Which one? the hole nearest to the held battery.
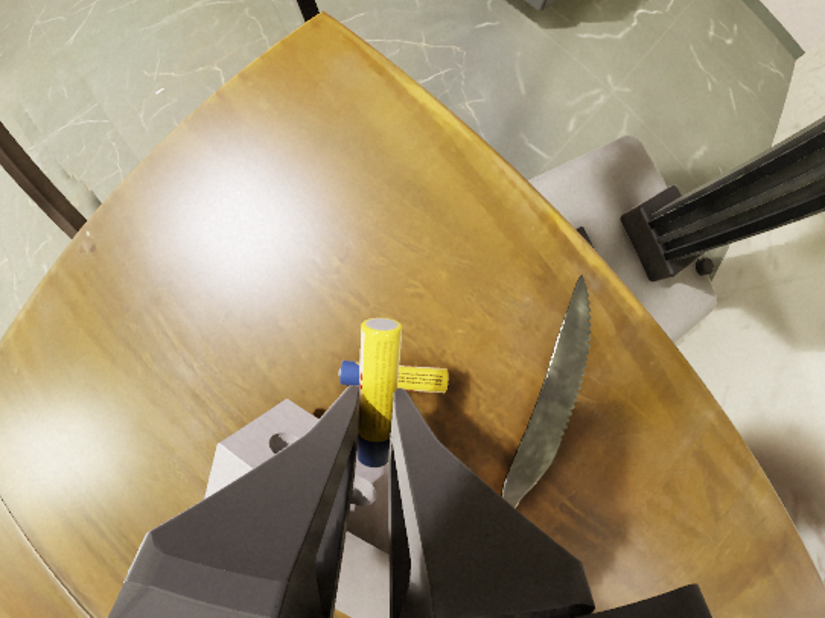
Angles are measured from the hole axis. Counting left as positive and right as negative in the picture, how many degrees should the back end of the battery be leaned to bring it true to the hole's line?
-19°
